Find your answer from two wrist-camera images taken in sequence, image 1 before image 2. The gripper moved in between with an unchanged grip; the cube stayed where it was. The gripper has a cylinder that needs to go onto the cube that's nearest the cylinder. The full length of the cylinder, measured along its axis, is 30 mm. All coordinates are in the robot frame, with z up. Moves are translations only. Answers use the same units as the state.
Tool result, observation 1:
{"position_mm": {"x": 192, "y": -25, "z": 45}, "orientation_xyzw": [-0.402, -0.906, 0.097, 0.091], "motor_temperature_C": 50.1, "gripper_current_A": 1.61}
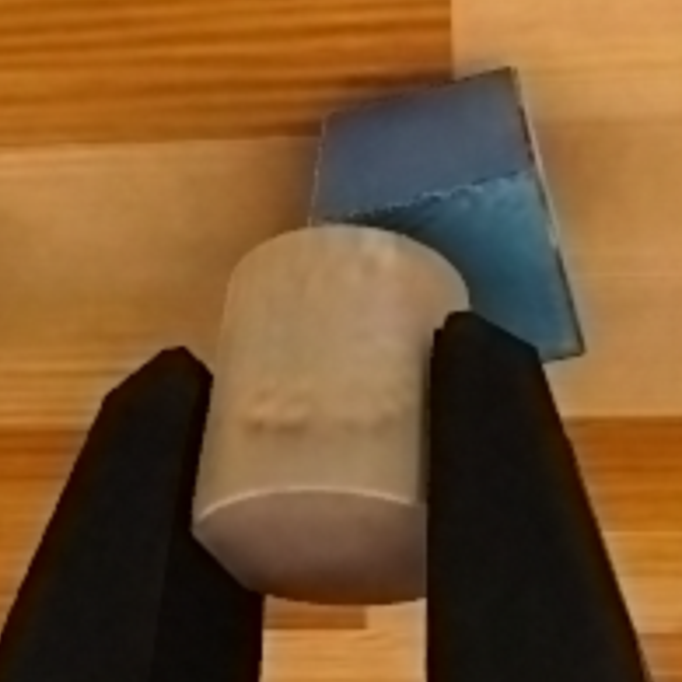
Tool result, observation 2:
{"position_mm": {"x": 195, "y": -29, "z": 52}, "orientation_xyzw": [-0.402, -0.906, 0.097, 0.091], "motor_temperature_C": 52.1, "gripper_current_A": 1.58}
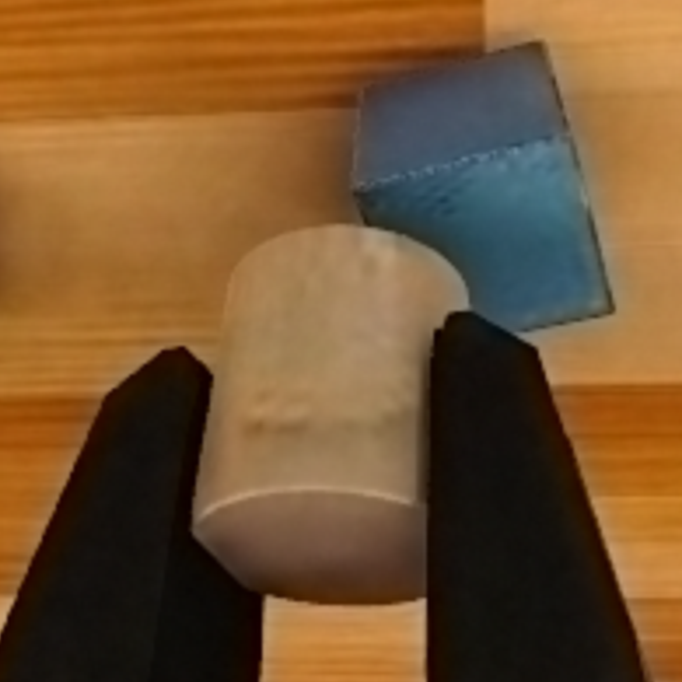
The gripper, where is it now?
{"x": 195, "y": -29, "z": 52}
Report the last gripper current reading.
1.58 A
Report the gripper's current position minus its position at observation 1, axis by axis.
{"x": 3, "y": -4, "z": 7}
